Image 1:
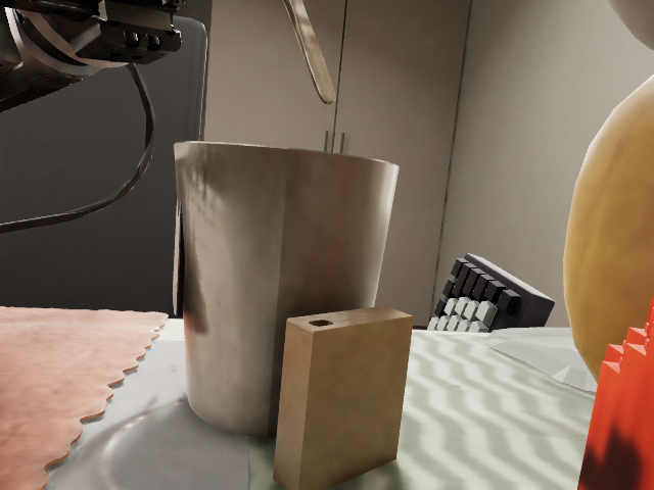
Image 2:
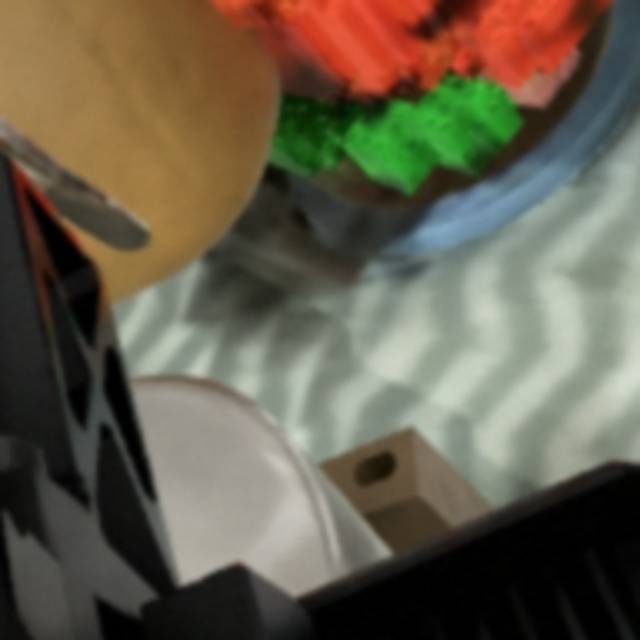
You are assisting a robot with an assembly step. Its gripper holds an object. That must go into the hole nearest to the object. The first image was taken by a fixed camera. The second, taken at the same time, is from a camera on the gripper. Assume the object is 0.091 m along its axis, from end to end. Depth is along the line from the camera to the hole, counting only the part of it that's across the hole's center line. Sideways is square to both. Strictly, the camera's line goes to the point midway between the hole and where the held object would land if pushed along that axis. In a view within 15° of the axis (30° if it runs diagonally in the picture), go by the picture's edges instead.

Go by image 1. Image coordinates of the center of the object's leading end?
(329, 102)

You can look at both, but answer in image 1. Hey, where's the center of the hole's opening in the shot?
(321, 323)

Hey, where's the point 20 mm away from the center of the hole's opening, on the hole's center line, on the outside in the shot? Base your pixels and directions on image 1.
(327, 258)

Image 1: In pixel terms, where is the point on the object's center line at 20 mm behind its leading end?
(307, 41)

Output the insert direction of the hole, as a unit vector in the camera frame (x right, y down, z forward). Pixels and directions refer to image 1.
[-0.10, 0.99, 0.13]

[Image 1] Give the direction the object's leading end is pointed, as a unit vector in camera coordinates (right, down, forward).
[0.33, 0.94, -0.11]

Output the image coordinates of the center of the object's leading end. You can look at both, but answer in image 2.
(139, 243)

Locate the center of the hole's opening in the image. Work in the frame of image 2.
(375, 469)

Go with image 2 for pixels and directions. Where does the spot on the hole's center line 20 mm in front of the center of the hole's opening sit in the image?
(306, 403)

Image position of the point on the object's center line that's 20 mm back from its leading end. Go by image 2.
(76, 200)

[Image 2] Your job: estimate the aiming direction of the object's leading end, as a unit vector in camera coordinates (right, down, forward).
[0.45, 0.27, 0.85]

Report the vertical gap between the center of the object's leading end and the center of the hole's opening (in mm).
65

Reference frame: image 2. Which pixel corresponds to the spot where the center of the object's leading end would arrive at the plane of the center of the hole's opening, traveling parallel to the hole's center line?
(388, 480)

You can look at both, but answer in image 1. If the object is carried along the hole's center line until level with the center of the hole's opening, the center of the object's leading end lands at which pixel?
(309, 320)

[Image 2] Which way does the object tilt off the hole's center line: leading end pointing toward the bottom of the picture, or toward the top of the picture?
up

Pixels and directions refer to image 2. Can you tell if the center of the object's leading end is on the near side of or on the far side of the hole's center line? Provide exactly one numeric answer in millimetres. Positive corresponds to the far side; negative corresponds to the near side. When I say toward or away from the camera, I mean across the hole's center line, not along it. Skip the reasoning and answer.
-4

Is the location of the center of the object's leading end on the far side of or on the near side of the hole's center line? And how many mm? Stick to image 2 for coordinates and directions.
4 mm to the near side

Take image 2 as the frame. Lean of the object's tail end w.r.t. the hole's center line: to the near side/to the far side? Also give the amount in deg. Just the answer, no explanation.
28° to the near side

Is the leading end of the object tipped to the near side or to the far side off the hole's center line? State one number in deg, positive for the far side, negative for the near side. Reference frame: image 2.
28

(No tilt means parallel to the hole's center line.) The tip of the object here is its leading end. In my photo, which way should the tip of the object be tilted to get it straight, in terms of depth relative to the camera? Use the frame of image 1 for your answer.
Away from the camera

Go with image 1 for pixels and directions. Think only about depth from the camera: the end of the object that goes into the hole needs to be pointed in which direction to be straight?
Away from the camera

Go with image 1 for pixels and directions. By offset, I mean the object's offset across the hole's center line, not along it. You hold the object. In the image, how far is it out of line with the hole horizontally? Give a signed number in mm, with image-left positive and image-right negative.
+4 mm

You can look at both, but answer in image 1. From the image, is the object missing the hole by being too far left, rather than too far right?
Yes
